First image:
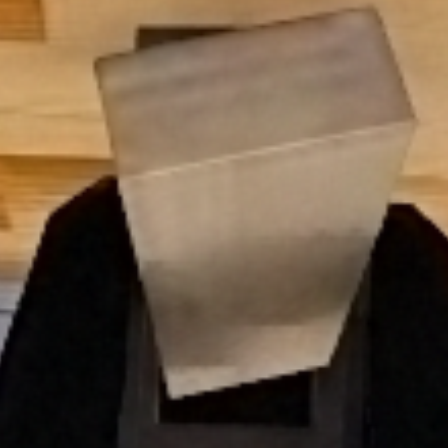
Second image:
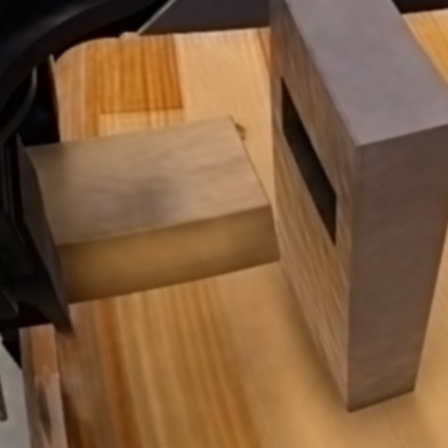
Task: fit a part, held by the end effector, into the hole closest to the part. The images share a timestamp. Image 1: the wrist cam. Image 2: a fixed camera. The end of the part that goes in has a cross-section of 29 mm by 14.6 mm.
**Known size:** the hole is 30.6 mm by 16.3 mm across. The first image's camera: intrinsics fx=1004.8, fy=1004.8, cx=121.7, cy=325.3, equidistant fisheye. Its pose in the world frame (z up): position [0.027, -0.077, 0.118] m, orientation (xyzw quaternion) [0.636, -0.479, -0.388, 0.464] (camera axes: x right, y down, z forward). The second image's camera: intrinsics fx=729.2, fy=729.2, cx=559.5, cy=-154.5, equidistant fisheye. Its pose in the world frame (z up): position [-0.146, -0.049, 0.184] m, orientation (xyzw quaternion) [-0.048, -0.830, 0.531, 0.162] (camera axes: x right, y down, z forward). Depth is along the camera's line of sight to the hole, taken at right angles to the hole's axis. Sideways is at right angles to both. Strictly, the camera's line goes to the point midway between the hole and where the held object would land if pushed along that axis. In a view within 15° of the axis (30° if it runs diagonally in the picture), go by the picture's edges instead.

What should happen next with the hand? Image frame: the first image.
Roll the part 14 degrees clockwise, as seen from its tail end. Move the part 0.7 mm left and 4.6 mm down in the image. Then push it straight in.
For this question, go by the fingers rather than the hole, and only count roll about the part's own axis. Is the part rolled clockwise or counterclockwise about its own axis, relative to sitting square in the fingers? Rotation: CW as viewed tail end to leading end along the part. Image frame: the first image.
counterclockwise
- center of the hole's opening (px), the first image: (236, 382)
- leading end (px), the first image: (241, 344)
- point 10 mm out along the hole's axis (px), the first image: (238, 369)
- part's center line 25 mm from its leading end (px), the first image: (244, 304)
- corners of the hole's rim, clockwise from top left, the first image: (157, 338), (318, 341), (318, 426), (153, 422)
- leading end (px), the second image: (255, 184)
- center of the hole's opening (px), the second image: (306, 160)
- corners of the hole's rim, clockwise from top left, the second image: (281, 74), (336, 195), (335, 248), (282, 130)
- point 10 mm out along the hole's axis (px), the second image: (254, 170)
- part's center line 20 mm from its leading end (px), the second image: (151, 202)
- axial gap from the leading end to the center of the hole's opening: 10.1 mm
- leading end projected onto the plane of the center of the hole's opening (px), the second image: (305, 173)
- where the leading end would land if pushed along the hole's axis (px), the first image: (240, 358)
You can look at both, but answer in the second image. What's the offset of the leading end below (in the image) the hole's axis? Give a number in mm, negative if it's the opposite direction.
2.4
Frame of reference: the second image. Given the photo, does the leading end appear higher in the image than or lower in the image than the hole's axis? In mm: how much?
2.4 mm lower
